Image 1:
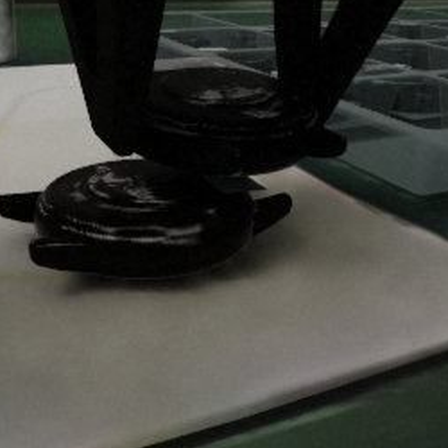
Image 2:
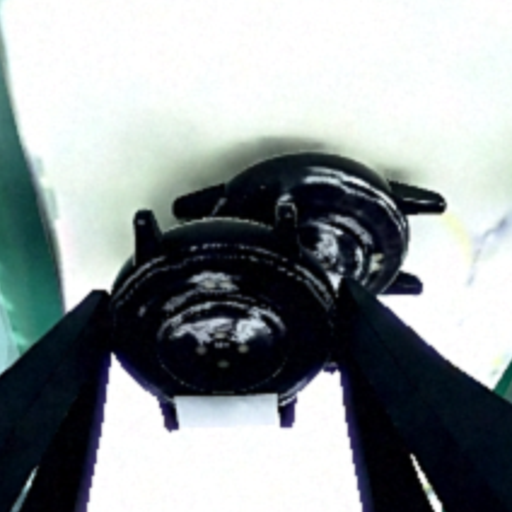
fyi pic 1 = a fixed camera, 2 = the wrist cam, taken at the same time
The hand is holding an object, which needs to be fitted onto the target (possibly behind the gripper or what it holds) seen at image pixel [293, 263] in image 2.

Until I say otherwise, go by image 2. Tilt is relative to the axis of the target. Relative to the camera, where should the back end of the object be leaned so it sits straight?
Away from the camera
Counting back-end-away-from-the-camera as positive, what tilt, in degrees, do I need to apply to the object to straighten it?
7.1 degrees
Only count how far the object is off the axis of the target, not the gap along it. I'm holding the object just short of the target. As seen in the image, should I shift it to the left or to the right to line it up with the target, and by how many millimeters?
To the right, 15.2 mm
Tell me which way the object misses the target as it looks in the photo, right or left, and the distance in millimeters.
Left, 15.2 millimeters
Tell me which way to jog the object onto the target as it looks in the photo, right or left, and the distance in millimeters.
Right, 15.2 millimeters
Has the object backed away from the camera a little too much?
Yes
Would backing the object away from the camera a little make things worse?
Yes
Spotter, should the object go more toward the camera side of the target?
Yes
